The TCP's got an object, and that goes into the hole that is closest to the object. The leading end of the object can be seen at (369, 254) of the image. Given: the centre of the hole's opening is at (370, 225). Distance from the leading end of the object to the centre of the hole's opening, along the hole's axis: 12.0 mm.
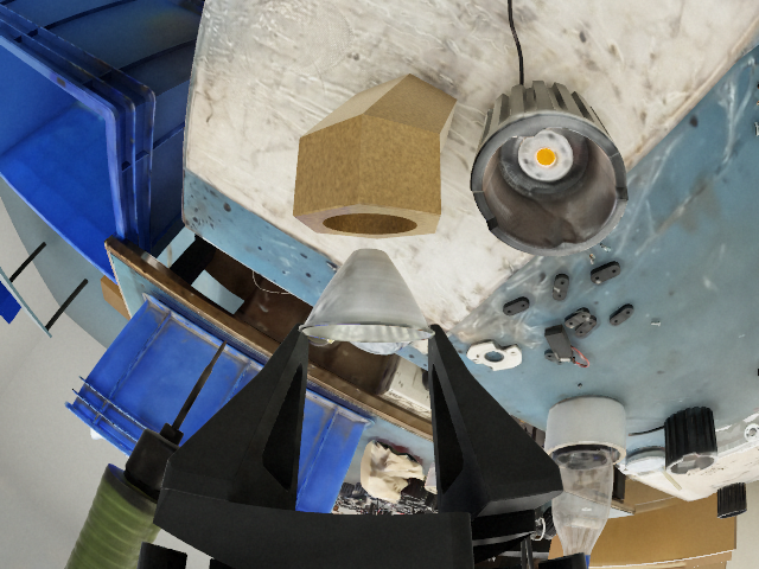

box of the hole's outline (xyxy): [322, 213, 417, 234]
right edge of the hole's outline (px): (417, 226)
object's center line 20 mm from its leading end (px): (367, 305)
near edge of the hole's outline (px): (370, 213)
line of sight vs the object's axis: 70 deg
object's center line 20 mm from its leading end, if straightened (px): (368, 306)
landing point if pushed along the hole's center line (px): (370, 224)
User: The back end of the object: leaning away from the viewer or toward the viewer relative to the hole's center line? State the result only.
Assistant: toward
